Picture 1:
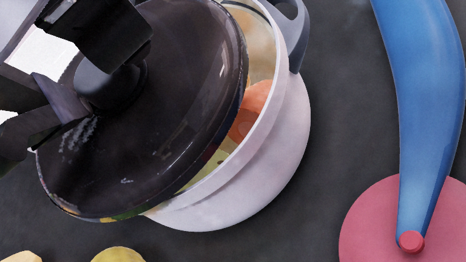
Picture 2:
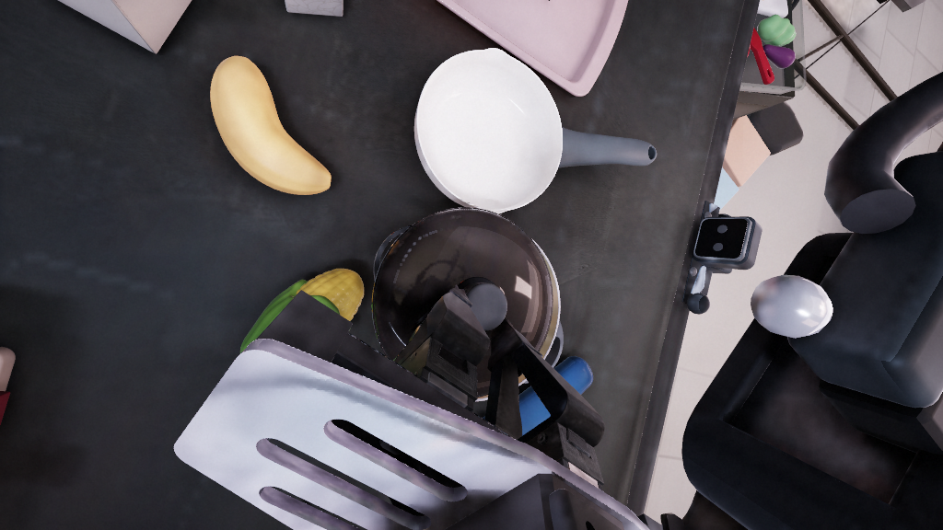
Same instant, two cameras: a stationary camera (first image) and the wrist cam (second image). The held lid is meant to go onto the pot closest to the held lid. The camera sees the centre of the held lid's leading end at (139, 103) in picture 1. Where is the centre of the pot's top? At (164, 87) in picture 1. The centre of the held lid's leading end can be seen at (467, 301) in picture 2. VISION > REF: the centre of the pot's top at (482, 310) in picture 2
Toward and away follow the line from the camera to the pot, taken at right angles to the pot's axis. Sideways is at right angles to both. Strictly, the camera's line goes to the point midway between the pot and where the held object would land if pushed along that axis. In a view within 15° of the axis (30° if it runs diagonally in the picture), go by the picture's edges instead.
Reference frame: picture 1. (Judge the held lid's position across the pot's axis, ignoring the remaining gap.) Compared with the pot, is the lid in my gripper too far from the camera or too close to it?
It's too far from the camera.
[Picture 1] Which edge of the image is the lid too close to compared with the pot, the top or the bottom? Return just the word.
bottom
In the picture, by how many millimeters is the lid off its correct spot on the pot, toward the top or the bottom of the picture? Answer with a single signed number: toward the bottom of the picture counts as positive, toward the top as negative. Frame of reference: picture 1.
+13 mm
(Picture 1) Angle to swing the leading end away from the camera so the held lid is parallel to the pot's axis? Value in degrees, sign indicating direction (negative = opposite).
+2
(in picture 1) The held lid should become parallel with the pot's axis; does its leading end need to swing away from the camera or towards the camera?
away
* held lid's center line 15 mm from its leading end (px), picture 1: (118, 86)
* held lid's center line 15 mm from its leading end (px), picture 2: (476, 303)
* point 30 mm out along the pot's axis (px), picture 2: (502, 317)
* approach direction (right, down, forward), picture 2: [-0.34, -0.01, 0.94]
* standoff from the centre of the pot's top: 4 mm
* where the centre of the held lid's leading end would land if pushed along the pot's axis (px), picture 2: (466, 301)
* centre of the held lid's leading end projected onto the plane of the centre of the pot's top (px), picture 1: (144, 107)
